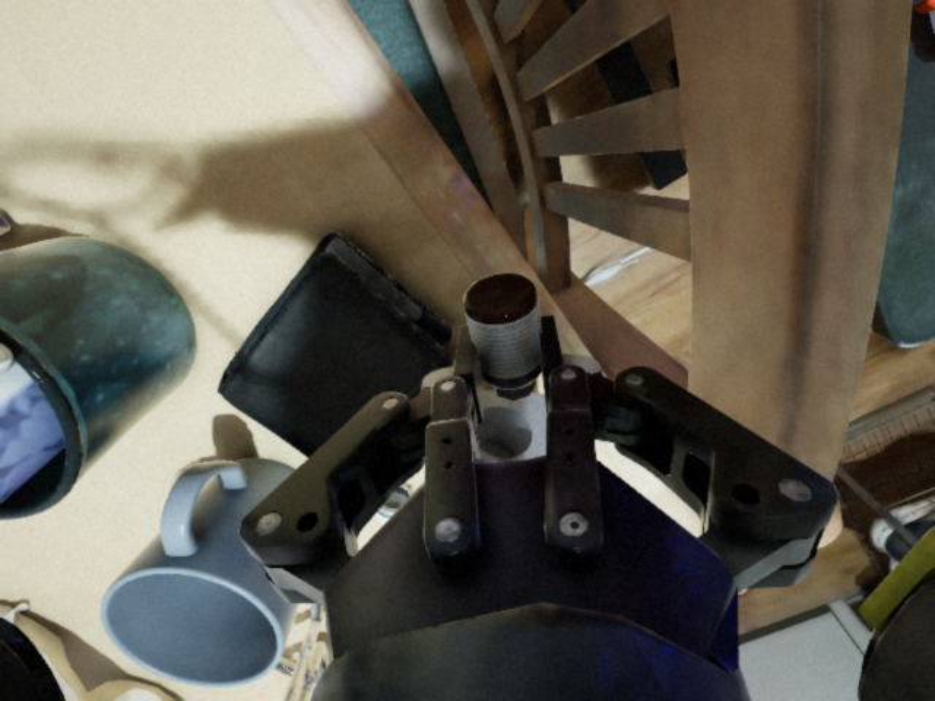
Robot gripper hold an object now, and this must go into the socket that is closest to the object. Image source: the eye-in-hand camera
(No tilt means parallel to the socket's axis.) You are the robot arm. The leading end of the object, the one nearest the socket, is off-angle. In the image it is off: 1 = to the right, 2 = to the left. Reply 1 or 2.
1
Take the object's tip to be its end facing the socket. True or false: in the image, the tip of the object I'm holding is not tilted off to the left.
True
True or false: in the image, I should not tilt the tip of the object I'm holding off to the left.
False
